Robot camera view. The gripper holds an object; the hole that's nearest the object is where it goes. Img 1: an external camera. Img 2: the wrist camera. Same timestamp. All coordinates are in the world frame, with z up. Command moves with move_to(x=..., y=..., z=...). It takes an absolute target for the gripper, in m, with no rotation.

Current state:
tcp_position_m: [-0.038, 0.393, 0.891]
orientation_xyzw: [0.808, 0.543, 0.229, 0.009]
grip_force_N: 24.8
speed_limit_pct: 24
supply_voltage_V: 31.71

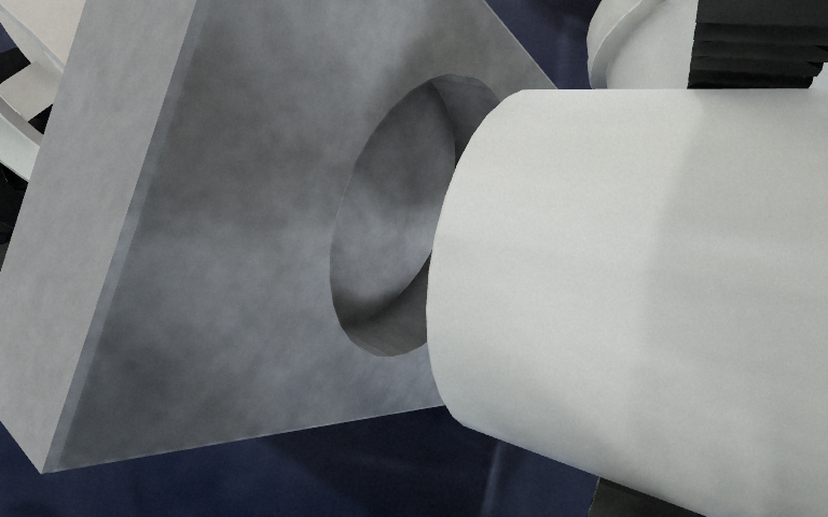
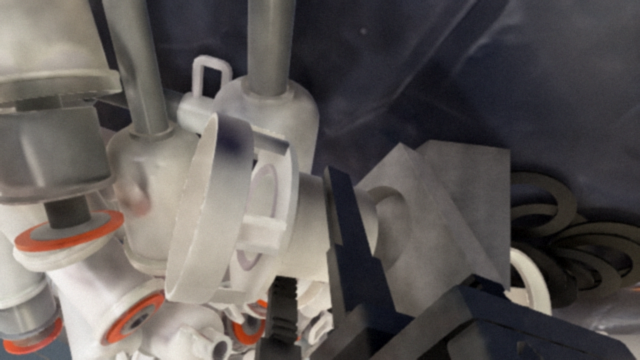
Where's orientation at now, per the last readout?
[0.808, 0.543, 0.229, 0.009]

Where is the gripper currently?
[-0.038, 0.393, 0.891]

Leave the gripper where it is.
move_to(x=-0.038, y=0.393, z=0.891)
